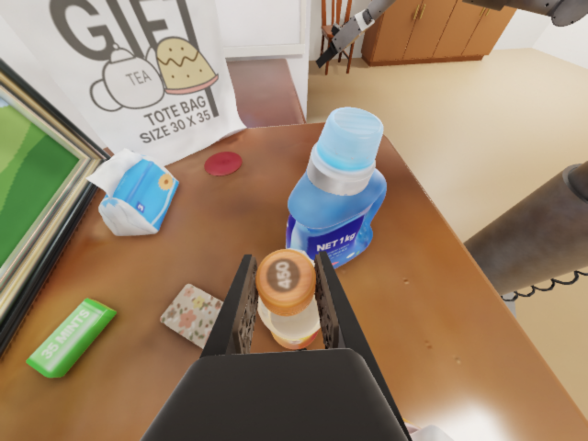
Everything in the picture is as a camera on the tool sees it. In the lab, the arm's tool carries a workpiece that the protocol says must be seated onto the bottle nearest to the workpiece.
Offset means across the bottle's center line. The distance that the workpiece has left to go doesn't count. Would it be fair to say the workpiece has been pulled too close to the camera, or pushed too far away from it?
pulled
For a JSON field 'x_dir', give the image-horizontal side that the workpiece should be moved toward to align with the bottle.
right
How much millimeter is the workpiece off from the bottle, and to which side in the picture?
4.3 mm to the left
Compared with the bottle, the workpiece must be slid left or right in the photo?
Right
